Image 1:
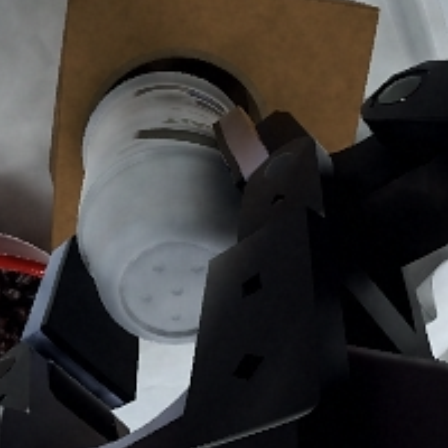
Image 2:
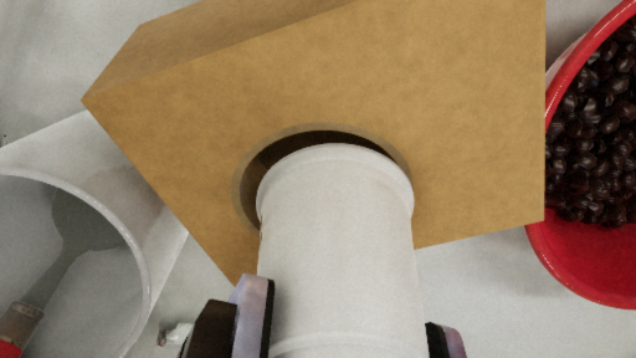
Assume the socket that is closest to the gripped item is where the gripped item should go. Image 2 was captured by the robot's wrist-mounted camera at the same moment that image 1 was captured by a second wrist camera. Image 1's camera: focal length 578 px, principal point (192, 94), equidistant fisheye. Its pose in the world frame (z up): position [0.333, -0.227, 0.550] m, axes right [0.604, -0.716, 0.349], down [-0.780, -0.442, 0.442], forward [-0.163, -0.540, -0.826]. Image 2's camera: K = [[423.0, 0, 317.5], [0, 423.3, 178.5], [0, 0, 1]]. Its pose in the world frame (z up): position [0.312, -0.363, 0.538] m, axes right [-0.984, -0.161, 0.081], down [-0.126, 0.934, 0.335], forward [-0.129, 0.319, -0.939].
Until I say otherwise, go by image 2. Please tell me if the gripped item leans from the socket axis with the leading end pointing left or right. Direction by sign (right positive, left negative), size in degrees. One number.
1.5

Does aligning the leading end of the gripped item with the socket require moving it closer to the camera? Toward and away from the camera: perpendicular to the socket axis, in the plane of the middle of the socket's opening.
Yes

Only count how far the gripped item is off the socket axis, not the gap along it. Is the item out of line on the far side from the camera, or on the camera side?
On the far side from the camera, 2 mm.

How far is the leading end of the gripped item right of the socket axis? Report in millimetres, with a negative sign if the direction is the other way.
4
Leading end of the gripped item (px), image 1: (166, 152)
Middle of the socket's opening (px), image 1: (177, 143)
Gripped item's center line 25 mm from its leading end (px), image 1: (168, 185)
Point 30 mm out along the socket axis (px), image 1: (182, 185)
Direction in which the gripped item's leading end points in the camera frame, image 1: [-0.07, -0.22, 0.97]
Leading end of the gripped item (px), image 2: (334, 204)
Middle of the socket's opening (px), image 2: (322, 198)
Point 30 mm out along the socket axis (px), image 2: (325, 282)
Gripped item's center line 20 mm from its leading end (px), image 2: (335, 257)
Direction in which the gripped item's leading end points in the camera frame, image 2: [0.01, -0.66, 0.75]
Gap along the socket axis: 1 mm
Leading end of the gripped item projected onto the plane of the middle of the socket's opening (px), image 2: (334, 202)
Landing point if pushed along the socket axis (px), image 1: (166, 151)
